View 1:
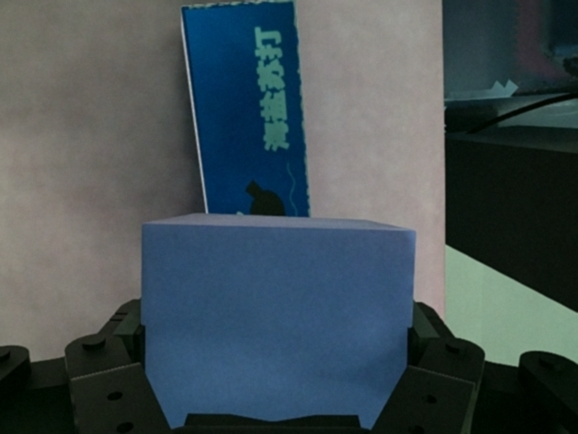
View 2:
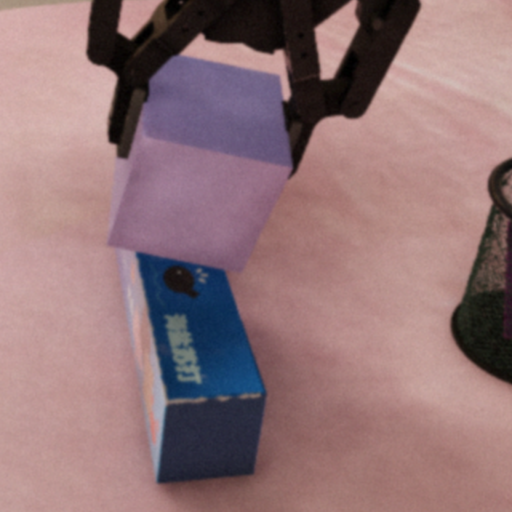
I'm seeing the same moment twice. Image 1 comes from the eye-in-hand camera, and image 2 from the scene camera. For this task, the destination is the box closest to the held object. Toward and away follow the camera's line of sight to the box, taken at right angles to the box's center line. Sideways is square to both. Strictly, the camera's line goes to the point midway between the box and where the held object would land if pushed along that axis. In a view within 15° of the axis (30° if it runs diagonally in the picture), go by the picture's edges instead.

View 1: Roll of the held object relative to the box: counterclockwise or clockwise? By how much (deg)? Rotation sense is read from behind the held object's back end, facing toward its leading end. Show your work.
Across its leading end, its midline runs from [192, 300] to [363, 306]
Matched to the box, that would run from [193, 312] to [363, 294]
So it's rolled about 8° clockwise
Answer: Clockwise, 8 degrees
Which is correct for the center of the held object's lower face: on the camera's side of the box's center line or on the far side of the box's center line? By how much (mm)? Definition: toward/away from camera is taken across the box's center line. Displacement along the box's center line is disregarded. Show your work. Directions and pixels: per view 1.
View 1: leading end at [278, 303], box at [265, 258]
View 2: leading end at [175, 212], box at [178, 257]
Let g be the gap along the axis, d the offset away from view 1's camera, and s the offset to the right in view 1
s ≈ -4.0 mm
In view 1 it looks 18.2 mm out along the axis: 0.35 g + 0.94 d + 0.03 s = 18.2
In view 2 it looks 23.5 mm out along the axis: 0.82 g + 0.49 d - 0.3 s = 23.5
Solving: g = 20.0 mm, d = 12.0 mm
Answer: Far side, 12.0 mm
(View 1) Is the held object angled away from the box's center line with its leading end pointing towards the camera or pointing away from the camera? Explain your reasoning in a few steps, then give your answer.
Leading end at [278, 303]
50 mm back along its center line: [276, 340]
If it were straight, that would be at [310, 369]
The difference has a component of 38.3 px towards the camera
At about 2.93 px/mm, that's 38.3 / 2.93 = 13.1 mm
Its back end leans asin(13.1 / 50) = 15° that way, so its leading end points away from the camera
Answer: Away
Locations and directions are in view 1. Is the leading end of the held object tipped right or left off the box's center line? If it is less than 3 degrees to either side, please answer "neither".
Right
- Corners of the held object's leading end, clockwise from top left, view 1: [195, 212], [367, 219], [359, 391], [189, 385]
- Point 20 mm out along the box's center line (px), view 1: [274, 274]
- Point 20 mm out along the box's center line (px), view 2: [180, 225]
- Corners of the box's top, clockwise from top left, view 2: [114, 160], [187, 158], [268, 393], [165, 400]
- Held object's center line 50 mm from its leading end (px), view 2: [203, 138]
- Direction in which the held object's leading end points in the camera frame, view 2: [-0.20, 0.65, 0.74]
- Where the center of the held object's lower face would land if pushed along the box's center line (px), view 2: [173, 243]
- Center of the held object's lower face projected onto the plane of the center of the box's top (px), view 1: [269, 285]
